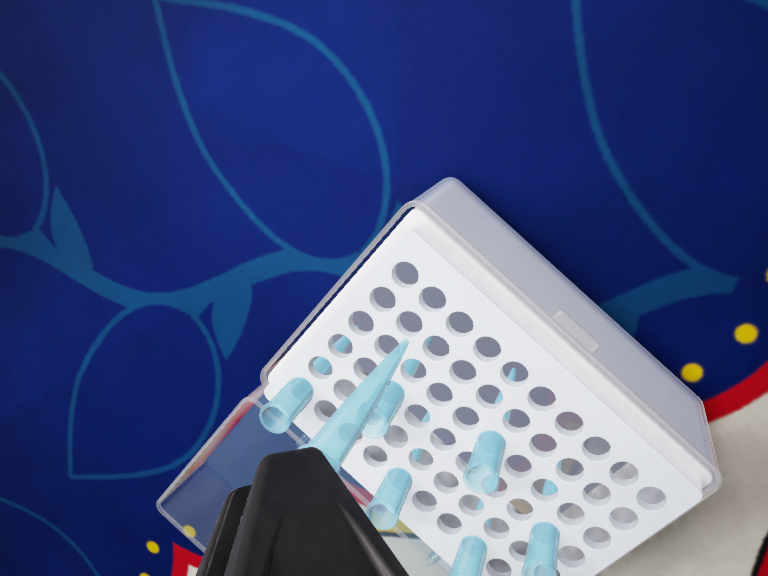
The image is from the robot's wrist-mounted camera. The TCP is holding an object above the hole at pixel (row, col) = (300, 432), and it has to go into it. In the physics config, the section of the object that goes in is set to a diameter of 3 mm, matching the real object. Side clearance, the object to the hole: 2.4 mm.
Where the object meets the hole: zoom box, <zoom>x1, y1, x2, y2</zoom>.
<zoom>330, 230, 550, 450</zoom>
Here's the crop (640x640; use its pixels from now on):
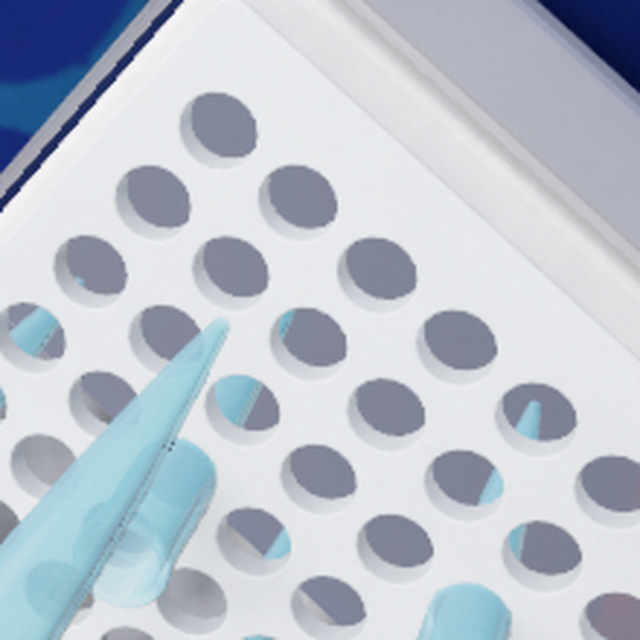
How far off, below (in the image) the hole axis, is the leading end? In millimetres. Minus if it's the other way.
-3.1
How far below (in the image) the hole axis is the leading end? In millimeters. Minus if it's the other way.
-3.1
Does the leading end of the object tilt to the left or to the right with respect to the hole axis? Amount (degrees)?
Right, 2°
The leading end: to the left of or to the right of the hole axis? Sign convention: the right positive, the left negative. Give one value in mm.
2.9
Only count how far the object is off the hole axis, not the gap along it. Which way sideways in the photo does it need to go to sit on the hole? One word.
left
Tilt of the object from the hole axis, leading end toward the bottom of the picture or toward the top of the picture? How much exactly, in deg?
Up, 3°
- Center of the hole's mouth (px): [297, 204]
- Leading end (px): [221, 324]
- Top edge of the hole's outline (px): [298, 165]
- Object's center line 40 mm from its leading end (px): [38, 579]
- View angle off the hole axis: 24°
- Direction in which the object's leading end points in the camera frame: [0.33, -0.36, 0.88]
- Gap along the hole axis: 37.5 mm
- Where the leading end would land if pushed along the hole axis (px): [327, 177]
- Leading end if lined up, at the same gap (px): [187, 355]
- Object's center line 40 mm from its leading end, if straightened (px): [55, 557]
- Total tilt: 3°
